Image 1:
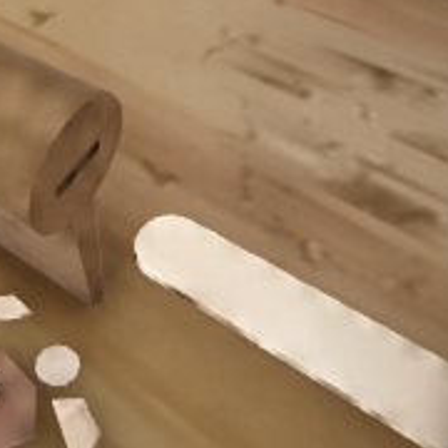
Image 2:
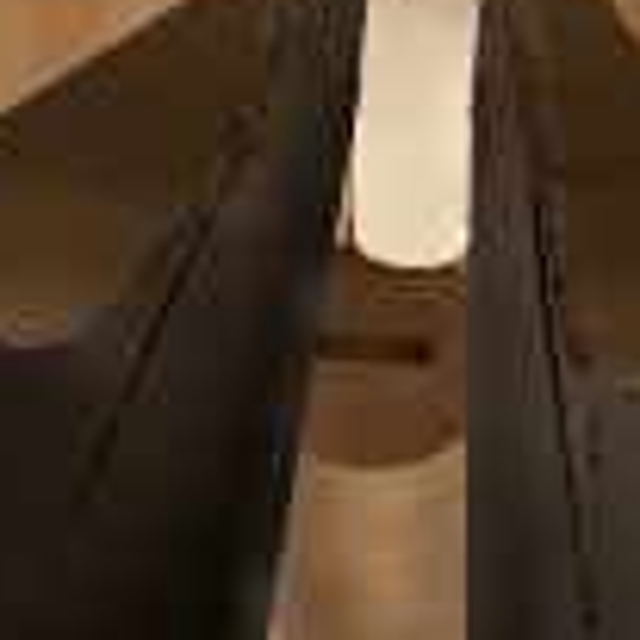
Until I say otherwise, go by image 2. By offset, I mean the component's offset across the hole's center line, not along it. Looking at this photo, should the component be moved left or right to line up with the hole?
It should be moved left.

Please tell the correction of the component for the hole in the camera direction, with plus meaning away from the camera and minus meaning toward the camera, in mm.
-2.1 mm

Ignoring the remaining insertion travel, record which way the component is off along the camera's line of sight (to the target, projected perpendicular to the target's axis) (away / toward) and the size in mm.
Away, 2.1 mm

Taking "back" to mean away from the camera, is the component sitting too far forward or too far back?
too far back
